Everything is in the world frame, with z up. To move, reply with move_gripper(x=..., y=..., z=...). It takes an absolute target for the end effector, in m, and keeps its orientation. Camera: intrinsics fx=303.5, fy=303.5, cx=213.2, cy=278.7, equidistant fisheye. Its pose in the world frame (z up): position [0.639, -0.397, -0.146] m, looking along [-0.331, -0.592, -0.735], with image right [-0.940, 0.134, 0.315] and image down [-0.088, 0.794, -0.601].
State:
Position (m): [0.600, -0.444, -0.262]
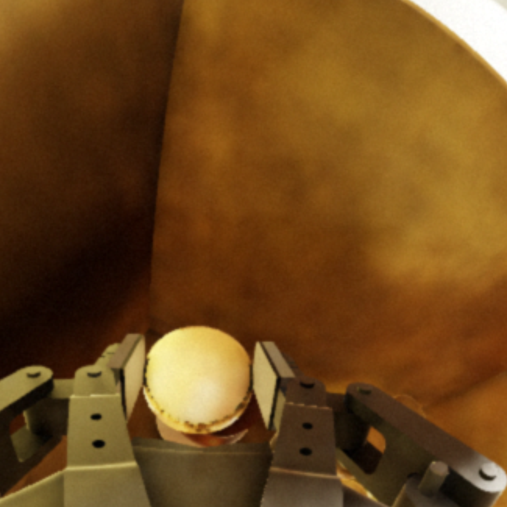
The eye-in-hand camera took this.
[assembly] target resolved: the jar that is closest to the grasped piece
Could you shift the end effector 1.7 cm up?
move_gripper(x=0.600, y=-0.444, z=-0.245)
